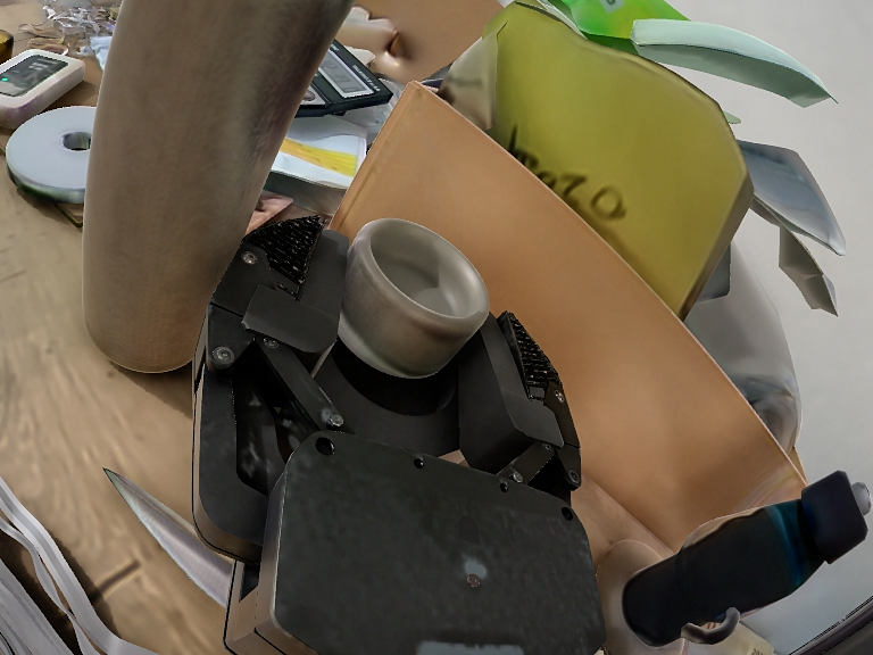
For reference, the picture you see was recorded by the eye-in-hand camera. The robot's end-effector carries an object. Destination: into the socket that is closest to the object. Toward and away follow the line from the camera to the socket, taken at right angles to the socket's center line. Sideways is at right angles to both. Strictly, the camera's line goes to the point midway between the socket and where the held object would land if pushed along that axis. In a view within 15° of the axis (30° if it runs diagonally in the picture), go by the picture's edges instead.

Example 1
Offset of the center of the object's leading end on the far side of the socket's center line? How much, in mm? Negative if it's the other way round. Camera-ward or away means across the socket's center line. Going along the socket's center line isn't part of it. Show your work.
Leading end at [387, 324], socket at [395, 351]
Gap along the axis ≈ 0.8 mm
Pushed straight in, it lands at [387, 325]
Its miss has a component of 15.5 px away from the camera
Scale that way ≈ 1.47 px/mm
Offset = 15.5 / 1.47 = 10.5 mm
Answer: +10.5
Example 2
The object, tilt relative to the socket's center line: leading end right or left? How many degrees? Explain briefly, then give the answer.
Leading end at [387, 324]
30 mm back along its center line: [422, 277]
If it were straight, that would be at [422, 278]
The difference has a component of 0.6 px left
At about 2.46 px/mm, that's 0.6 / 2.46 = 0.2 mm
Its tail end leans asin(0.2 / 30) = 0° that way
Answer: 0°
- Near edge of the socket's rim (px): [362, 396]
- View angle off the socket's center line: 49°
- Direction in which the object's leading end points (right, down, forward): [-0.52, 0.63, 0.57]
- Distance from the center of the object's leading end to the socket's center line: 14.3 mm
